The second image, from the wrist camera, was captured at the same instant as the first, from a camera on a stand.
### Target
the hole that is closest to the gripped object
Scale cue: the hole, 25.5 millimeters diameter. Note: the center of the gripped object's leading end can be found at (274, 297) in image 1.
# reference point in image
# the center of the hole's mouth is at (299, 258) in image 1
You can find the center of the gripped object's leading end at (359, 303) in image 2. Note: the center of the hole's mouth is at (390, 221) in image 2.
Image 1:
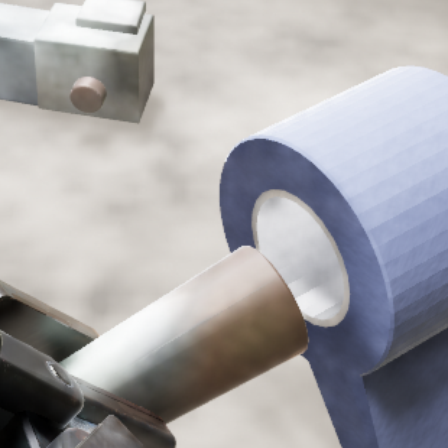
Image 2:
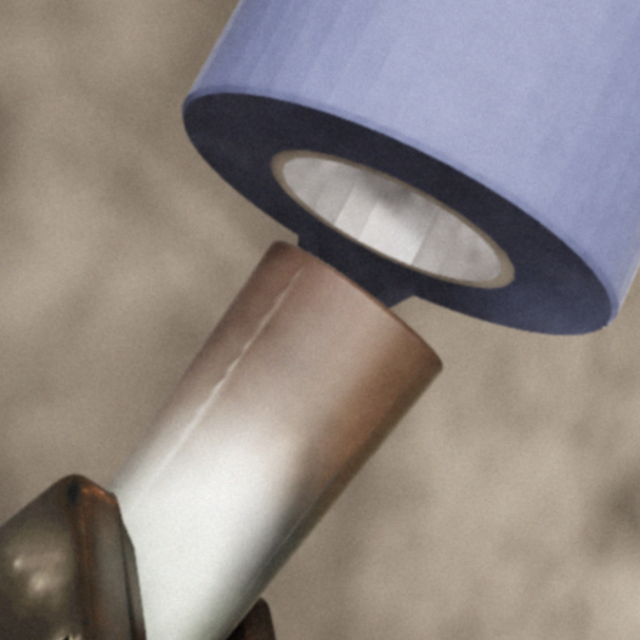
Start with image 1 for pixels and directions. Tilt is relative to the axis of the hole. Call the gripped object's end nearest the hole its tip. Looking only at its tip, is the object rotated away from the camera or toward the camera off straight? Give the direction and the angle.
Toward the camera, 12°
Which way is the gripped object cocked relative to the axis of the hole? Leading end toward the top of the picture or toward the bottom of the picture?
up
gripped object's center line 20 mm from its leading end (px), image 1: (185, 350)
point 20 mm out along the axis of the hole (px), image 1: (216, 302)
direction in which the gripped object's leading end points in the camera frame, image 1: [0.85, -0.46, 0.25]
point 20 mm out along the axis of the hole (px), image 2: (306, 389)
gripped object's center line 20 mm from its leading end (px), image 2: (246, 454)
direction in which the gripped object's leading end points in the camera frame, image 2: [0.60, -0.78, 0.15]
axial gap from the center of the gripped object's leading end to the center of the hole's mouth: 8.4 mm
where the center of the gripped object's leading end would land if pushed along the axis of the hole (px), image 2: (392, 235)
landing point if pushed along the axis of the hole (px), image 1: (308, 279)
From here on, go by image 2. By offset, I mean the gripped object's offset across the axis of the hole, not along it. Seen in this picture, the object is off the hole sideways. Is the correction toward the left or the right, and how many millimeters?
Toward the left, 0.9 mm
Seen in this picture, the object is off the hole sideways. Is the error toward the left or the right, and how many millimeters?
Toward the right, 0.9 mm
